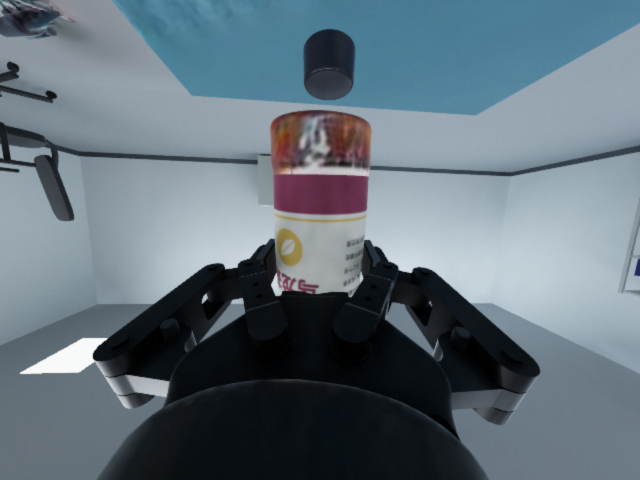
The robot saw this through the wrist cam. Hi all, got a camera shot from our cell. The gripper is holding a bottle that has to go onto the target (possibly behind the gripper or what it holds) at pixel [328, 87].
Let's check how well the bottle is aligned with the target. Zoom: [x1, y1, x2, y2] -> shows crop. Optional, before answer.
[210, 20, 480, 290]
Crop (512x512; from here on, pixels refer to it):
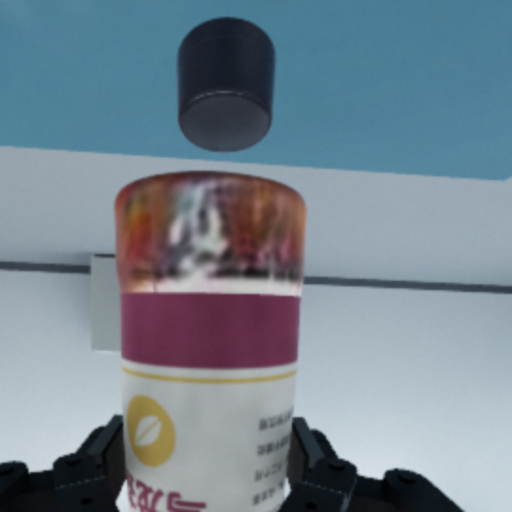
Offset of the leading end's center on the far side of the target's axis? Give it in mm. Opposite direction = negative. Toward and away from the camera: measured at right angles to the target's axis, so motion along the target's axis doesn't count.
1.6
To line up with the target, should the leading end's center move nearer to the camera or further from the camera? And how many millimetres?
Nearer, 1.6 mm
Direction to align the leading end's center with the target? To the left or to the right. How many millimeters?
Right, 4.0 mm
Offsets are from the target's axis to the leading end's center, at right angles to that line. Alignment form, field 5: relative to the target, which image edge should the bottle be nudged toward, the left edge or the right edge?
Right edge
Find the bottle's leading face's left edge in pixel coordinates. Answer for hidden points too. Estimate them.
(121, 195)
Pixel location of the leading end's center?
(210, 197)
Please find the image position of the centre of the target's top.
(224, 127)
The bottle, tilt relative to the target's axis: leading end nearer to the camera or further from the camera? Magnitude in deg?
Nearer, 10°
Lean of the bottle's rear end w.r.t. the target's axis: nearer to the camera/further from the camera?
Further
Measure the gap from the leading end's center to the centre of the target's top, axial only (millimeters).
20.4 mm
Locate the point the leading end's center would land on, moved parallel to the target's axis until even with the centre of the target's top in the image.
(212, 130)
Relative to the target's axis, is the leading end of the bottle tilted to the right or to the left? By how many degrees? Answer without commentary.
Left, 1°
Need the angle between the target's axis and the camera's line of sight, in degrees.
59°
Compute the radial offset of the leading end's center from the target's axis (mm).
4.3 mm
